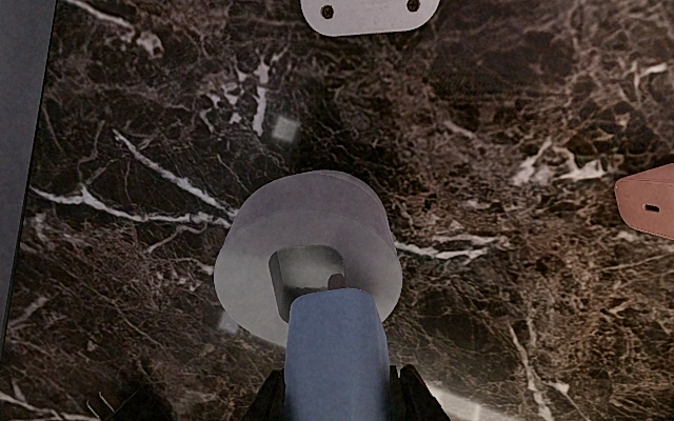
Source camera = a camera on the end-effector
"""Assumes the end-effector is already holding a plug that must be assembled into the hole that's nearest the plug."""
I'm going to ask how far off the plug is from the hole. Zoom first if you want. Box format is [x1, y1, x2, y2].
[130, 41, 510, 421]
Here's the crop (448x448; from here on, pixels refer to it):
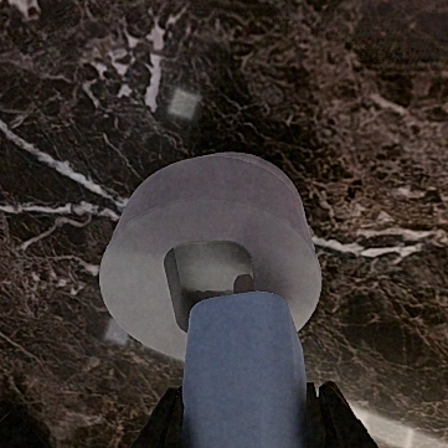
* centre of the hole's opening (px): (212, 292)
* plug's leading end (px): (248, 286)
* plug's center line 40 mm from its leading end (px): (252, 424)
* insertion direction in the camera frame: [-0.03, -0.51, 0.86]
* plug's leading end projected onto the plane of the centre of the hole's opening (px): (248, 273)
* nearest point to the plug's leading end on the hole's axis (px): (211, 305)
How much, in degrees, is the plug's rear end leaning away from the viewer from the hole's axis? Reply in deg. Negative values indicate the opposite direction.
12
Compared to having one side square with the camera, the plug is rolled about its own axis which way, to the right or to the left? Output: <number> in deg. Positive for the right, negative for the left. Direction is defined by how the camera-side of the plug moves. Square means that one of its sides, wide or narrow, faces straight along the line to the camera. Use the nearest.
-13
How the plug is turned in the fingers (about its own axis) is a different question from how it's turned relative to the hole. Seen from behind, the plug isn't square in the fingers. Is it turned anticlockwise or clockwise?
anticlockwise
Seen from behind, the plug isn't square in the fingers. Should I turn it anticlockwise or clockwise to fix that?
clockwise
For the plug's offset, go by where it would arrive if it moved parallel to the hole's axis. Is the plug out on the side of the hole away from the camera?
No
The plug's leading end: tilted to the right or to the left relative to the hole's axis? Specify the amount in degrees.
0°
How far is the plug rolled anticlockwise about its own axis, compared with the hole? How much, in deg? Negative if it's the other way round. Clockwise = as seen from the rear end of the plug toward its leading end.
11
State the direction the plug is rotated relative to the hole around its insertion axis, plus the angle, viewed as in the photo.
counterclockwise, 11°
